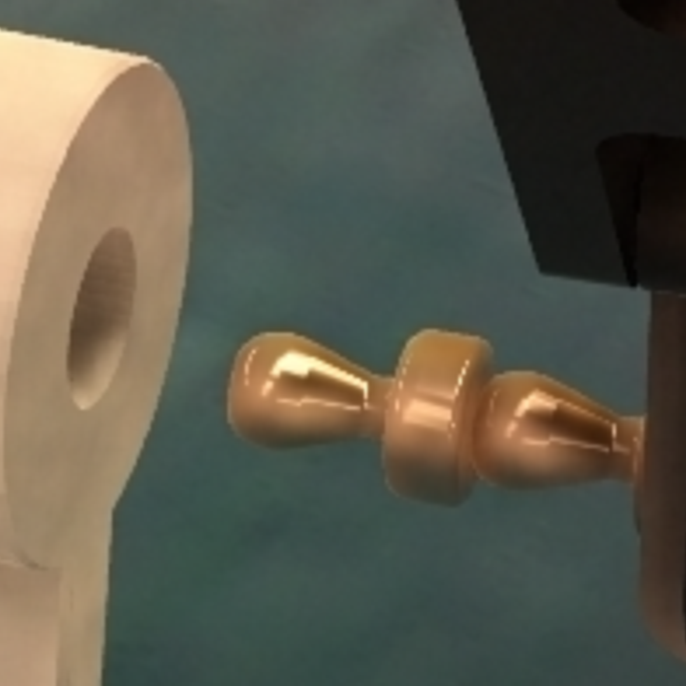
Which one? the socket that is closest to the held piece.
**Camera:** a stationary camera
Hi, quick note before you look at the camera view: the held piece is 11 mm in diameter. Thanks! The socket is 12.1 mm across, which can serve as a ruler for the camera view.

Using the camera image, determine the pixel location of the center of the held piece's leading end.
(236, 384)

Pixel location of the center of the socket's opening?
(102, 317)

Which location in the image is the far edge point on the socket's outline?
(129, 323)

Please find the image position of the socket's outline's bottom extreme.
(82, 408)

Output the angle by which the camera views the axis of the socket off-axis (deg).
72

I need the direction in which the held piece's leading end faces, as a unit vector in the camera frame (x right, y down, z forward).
[-0.95, -0.17, 0.26]

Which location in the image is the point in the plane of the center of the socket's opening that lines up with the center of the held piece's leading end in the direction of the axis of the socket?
(95, 354)

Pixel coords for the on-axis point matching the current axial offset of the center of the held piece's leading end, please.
(244, 347)

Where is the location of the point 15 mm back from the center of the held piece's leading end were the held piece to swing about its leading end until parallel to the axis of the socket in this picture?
(458, 432)

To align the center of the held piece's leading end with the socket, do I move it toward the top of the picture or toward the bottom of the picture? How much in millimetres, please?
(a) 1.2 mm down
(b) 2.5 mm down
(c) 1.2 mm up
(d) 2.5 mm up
d

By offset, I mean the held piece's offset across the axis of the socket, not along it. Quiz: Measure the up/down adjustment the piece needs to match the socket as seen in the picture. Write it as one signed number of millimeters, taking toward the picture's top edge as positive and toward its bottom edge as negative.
+2.5 mm

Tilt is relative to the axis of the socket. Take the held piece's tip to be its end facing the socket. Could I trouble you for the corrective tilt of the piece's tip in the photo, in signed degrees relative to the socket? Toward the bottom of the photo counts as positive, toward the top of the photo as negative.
-3°

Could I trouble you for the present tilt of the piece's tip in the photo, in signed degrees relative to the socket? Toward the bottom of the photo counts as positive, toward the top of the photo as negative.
+3°
